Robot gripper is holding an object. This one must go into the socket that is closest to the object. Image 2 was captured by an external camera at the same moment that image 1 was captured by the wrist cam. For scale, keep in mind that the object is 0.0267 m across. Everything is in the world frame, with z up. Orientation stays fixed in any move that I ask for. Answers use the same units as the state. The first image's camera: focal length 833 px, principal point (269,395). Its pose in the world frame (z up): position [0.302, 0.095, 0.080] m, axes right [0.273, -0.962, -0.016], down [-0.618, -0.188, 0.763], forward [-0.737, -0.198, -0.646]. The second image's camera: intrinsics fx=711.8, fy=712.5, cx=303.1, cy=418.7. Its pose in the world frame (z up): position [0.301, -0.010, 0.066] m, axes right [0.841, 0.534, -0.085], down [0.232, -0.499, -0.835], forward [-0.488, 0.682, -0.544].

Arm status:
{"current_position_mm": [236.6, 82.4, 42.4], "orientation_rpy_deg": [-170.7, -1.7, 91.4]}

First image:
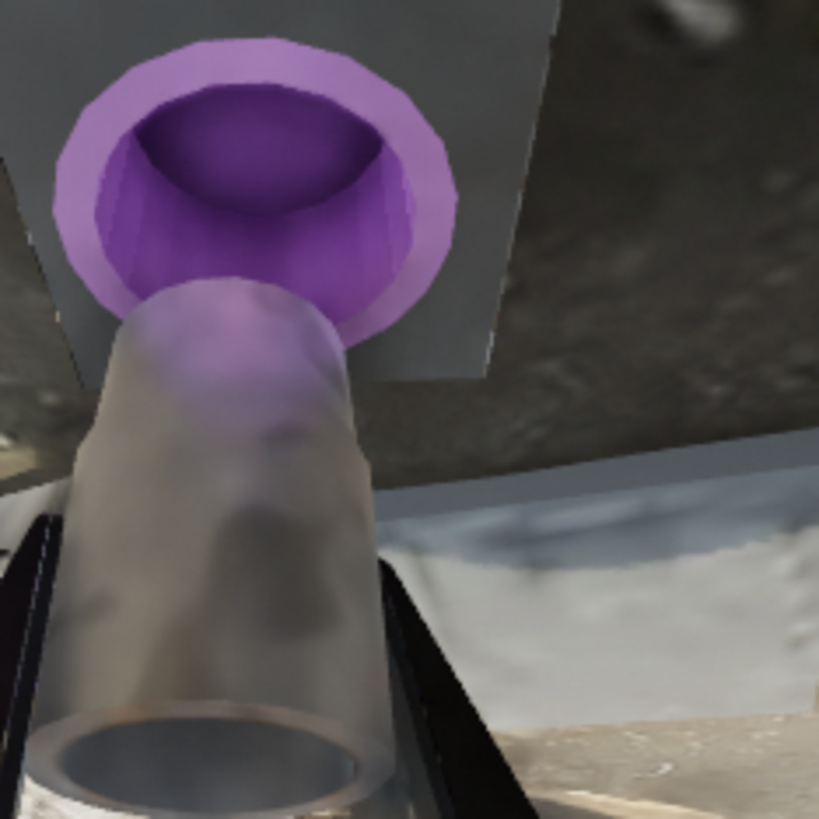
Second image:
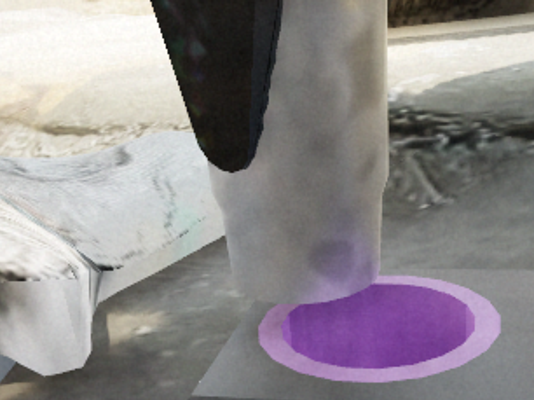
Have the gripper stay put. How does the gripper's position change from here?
[0.0, 0.0, 0.0]

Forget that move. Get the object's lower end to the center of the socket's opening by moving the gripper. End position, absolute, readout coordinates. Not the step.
[249.0, 83.2, 35.6]
